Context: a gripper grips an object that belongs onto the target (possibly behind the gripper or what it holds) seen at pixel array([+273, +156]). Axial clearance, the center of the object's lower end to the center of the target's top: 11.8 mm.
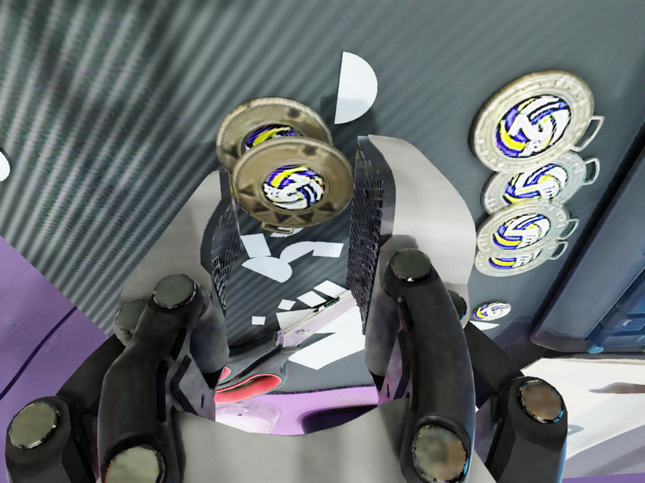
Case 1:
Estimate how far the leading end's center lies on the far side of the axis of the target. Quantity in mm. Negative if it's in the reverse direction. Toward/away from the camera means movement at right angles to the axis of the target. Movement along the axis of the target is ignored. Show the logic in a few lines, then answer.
Leading end at [292, 188], target at [273, 156]
Gap along the axis ≈ 11.8 mm
Pushed straight on, it lands at [292, 163]
Its miss has a component of 6.7 px to the far side
Scale that way ≈ 2.36 px/mm
Offset = 6.7 / 2.36 = 2.8 mm
So: 2.8
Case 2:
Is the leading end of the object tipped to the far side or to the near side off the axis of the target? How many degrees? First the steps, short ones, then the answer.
Leading end at [292, 188]
10 mm back along its center line: [292, 211]
If it were straight, that would be at [292, 211]
The difference has a component of 0.0 px to the near side
At about 2.28 px/mm, that's 0.0 / 2.28 = 0.0 mm
Its tail end leans asin(0.0 / 10) = 0° that way
So: 0°
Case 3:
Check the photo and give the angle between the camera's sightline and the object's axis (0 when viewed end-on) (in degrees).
44°
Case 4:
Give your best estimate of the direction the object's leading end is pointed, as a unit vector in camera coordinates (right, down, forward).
[-0.05, -0.78, 0.63]
